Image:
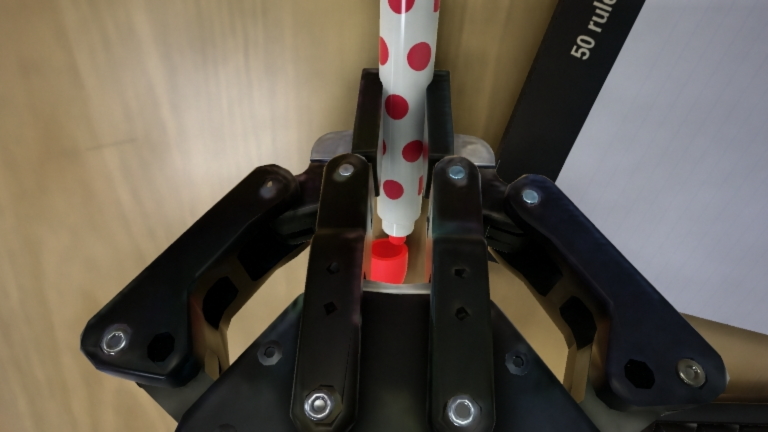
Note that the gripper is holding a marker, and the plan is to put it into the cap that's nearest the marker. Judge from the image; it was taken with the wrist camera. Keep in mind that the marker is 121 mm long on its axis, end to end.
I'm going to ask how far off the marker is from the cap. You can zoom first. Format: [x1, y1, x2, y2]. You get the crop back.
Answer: [330, 130, 480, 280]
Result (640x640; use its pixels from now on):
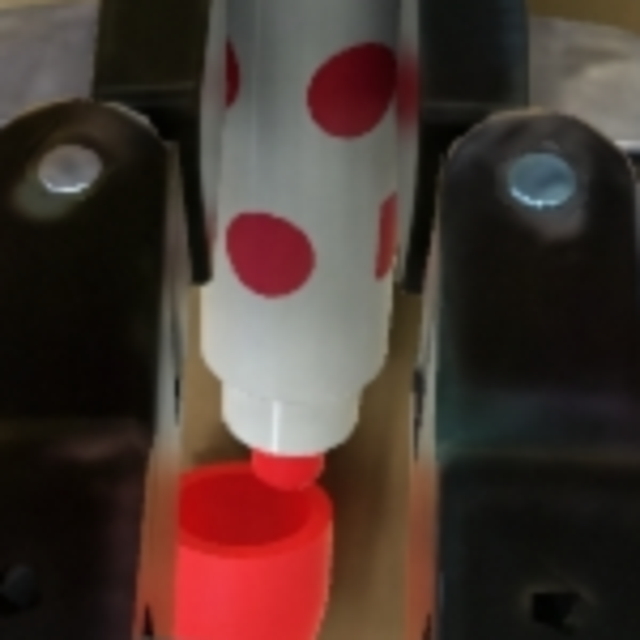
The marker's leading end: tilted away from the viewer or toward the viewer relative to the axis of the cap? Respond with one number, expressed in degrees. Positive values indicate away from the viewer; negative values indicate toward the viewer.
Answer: 10
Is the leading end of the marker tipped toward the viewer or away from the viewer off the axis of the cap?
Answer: away
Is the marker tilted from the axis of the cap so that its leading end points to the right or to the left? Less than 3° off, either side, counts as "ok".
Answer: ok
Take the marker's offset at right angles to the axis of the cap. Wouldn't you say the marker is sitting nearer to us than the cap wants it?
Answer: No
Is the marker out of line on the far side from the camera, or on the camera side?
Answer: On the far side from the camera, 2.2 mm.
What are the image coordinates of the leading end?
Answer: (286, 474)
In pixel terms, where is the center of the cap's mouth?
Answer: (241, 508)
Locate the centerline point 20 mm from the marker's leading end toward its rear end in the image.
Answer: (295, 304)
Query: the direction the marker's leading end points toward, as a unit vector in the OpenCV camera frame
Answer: [-0.02, 0.80, 0.61]
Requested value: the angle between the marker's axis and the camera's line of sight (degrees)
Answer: 49
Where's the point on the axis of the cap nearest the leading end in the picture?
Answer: (241, 485)
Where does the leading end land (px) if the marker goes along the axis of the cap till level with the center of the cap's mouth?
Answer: (286, 497)
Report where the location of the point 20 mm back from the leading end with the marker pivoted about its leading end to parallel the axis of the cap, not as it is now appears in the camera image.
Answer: (291, 285)
